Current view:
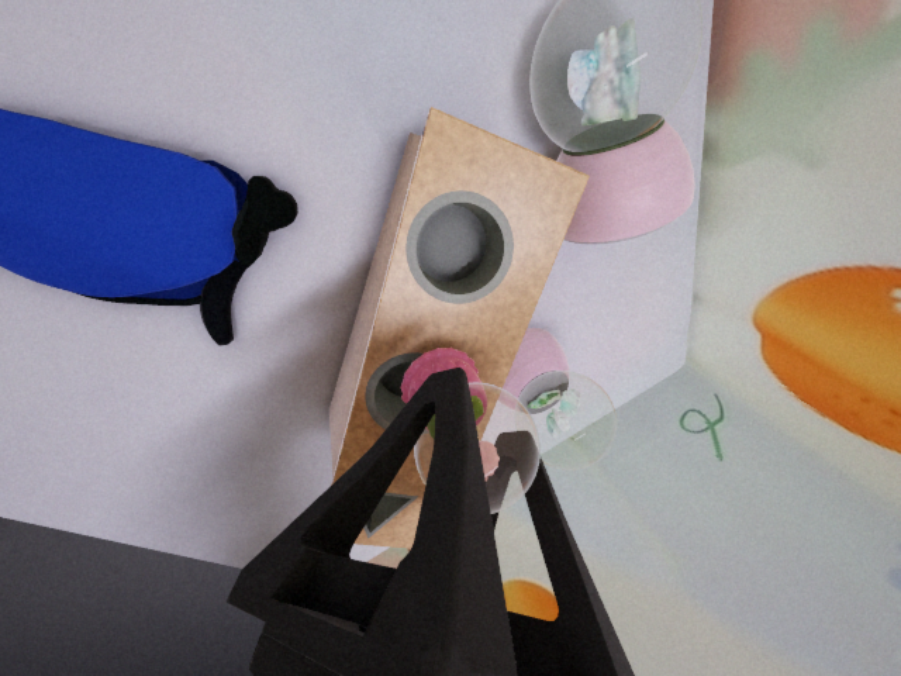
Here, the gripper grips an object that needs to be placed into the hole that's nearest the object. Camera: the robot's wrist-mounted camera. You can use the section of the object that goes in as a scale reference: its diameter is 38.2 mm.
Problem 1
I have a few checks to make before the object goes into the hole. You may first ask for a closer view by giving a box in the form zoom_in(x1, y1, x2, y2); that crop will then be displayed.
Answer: zoom_in(340, 300, 590, 550)
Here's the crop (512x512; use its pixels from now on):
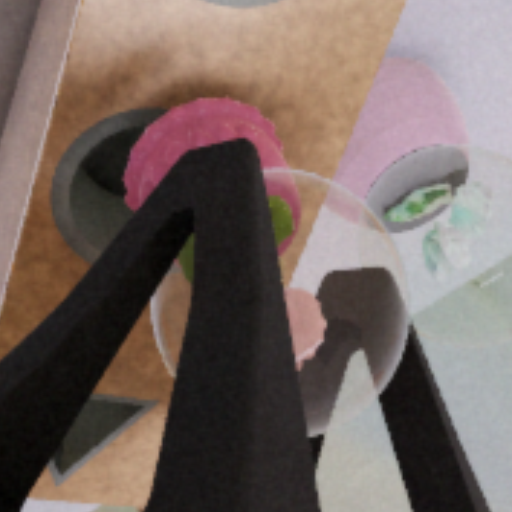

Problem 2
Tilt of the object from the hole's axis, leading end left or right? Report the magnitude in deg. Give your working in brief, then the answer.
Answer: Leading end at (202, 166)
50 mm back along its center line: (295, 325)
If it were straight, that would be at (239, 311)
The difference has a component of 54.5 px right
At about 6.04 px/mm, that's 54.5 / 6.04 = 9.0 mm
Its tail end leans asin(9.0 / 50) = 10° that way, so its leading end points left
So: left, 10 degrees

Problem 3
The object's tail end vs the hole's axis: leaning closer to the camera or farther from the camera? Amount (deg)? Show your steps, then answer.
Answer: Leading end at (202, 166)
50 mm back along its center line: (295, 325)
If it were straight, that would be at (239, 311)
The difference has a component of 30.4 px farther from the camera
At about 4.79 px/mm, that's 30.4 / 4.79 = 6.3 mm
Its tail end leans asin(6.3 / 50) = 7° that way, so its leading end points closer to the camera
So: farther, 7 degrees

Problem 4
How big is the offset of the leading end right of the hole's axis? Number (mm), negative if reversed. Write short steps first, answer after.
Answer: Leading end at (202, 166), hole at (150, 197)
Gap along the axis ≈ 7.1 mm
Pushed straight in, it lands at (198, 152)
Its miss has a component of 54.7 px right
Scale that way ≈ 4.15 px/mm
Offset = 54.7 / 4.15 = 13.2 mm
So: 13.2

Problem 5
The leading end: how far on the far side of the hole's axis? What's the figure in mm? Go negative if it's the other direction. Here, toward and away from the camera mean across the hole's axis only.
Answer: -9.7

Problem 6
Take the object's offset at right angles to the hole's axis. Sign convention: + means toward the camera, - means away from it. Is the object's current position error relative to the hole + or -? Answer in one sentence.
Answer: The error is +.

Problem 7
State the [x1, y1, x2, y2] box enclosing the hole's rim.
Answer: [69, 124, 229, 263]

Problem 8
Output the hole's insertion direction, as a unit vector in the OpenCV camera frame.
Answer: [-0.15, -0.35, 0.92]

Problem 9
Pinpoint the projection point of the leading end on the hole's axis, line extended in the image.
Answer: (152, 212)
